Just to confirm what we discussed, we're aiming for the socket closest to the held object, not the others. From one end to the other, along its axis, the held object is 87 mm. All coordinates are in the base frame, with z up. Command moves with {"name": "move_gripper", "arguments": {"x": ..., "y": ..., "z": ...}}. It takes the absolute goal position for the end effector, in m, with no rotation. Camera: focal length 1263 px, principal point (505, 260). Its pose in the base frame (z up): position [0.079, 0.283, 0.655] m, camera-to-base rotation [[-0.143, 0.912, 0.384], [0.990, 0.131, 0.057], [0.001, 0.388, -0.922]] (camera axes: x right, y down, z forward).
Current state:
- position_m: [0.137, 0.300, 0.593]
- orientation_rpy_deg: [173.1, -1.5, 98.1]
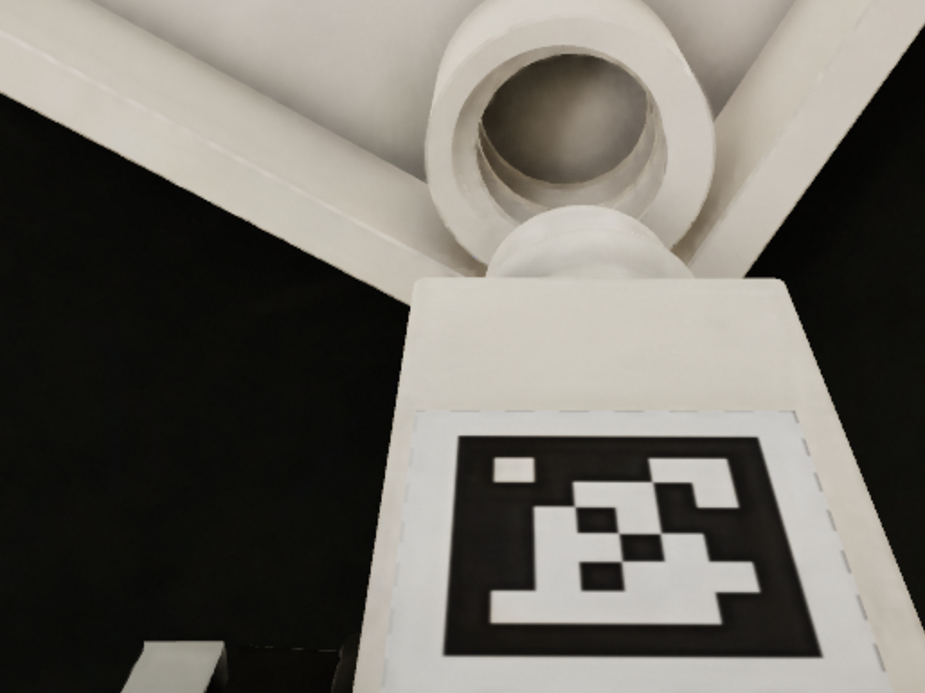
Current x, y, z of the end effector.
[0.137, 0.300, 0.593]
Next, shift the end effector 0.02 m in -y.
{"name": "move_gripper", "arguments": {"x": 0.137, "y": 0.280, "z": 0.593}}
